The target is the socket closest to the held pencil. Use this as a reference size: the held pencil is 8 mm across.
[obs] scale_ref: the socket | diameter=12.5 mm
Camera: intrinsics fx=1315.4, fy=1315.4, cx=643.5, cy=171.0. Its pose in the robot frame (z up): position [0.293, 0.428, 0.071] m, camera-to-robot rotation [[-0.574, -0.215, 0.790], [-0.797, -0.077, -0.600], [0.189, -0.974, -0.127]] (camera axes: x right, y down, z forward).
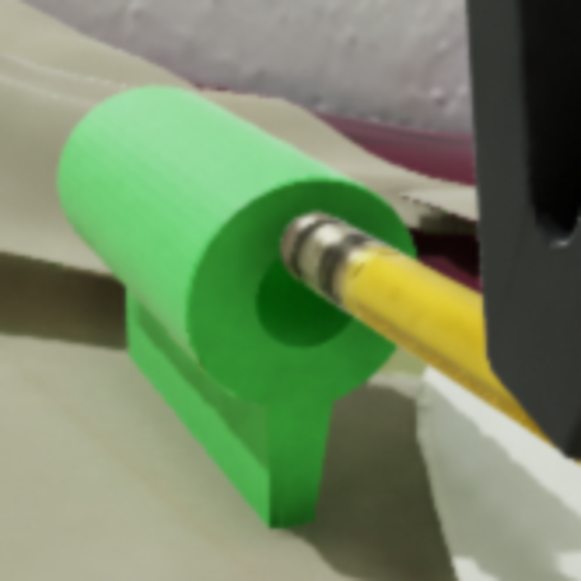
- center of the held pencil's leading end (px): (311, 245)
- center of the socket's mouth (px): (309, 296)
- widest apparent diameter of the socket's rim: 112 px
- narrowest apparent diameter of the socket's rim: 97 px
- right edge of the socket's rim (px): (361, 285)
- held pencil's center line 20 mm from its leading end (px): (388, 290)
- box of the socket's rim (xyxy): [256, 243, 361, 348]
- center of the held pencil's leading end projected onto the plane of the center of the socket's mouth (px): (302, 238)
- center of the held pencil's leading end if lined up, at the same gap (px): (318, 303)

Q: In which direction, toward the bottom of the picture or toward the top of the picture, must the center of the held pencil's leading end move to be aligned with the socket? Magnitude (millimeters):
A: 7.0 mm down

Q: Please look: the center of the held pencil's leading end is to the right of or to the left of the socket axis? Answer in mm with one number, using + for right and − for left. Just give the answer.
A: -0.4

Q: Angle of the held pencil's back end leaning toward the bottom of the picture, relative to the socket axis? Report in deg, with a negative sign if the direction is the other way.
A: -2

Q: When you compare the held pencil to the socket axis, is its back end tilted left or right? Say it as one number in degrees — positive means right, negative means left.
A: 1

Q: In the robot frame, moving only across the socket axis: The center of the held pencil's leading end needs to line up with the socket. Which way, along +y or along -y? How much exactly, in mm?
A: 2.0 mm -y

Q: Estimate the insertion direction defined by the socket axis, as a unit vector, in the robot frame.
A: [1.00, 0.00, 0.00]

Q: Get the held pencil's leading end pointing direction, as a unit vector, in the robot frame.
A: [1.00, 0.01, -0.03]
